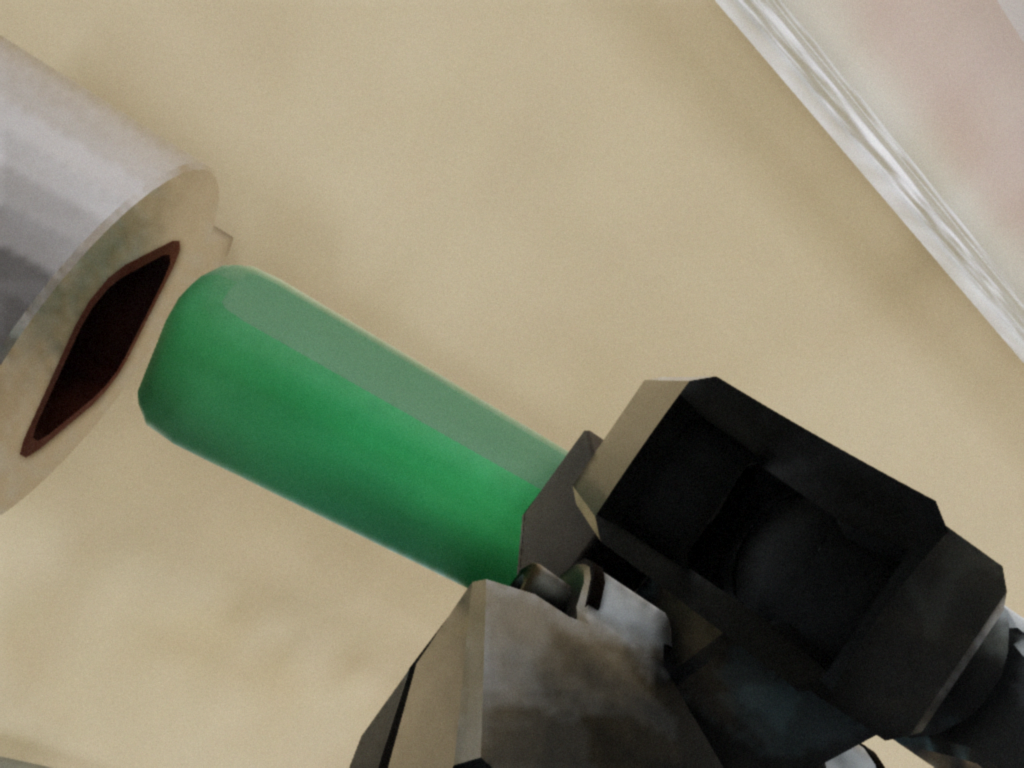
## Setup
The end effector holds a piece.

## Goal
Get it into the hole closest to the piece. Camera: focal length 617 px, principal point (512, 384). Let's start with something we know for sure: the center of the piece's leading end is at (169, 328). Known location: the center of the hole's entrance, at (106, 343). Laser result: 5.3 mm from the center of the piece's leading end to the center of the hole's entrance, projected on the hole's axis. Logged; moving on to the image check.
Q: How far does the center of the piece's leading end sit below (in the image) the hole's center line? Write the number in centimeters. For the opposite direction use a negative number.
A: -0.56

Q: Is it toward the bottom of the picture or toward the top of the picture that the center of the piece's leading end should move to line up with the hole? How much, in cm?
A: down, 0.56 cm

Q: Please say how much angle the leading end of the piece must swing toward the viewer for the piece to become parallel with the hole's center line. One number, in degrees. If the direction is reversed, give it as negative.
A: 1

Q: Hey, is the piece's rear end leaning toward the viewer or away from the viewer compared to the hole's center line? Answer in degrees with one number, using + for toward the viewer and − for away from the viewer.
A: 1

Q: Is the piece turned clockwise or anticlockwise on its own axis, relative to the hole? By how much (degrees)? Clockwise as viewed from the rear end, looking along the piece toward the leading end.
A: anticlockwise, 14°

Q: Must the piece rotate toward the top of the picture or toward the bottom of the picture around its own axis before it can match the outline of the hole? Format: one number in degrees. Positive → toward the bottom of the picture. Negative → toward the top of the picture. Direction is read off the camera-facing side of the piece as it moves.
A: -14
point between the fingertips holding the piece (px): (546, 530)
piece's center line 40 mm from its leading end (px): (420, 465)
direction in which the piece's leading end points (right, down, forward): [-0.82, -0.50, -0.28]
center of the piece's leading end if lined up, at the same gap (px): (146, 364)
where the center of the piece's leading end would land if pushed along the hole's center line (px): (131, 308)
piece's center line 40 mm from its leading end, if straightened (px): (420, 464)
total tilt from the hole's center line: 1°
